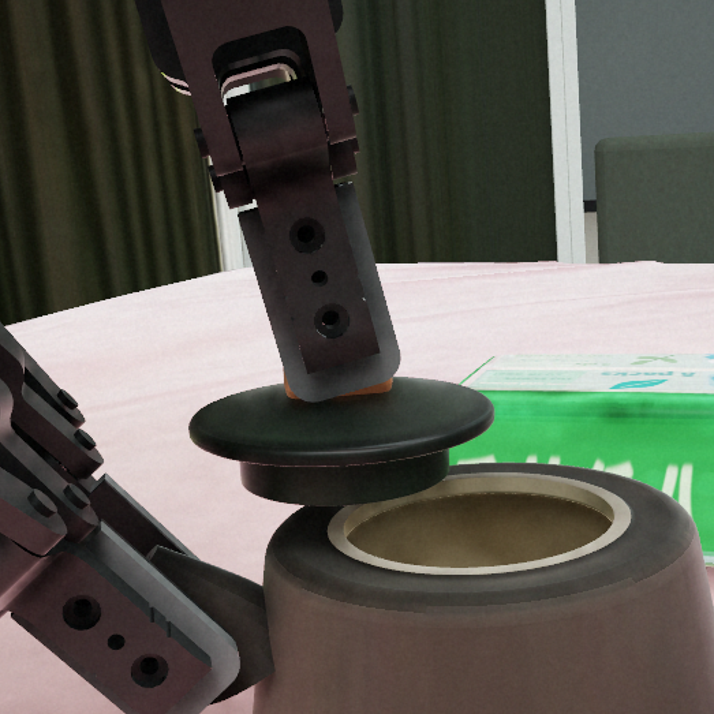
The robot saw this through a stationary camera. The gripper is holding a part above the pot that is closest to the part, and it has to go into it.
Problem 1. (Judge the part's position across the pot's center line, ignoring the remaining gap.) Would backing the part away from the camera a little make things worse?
Yes
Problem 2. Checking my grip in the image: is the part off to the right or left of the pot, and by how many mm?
Left, 25.7 mm
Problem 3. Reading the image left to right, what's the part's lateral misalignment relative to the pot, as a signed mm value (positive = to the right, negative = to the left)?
-25.7 mm
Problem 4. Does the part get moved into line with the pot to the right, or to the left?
right
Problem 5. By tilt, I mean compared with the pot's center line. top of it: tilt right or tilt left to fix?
left
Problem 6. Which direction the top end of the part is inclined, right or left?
It is inclined to the right.
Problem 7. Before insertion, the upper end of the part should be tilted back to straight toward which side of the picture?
Left
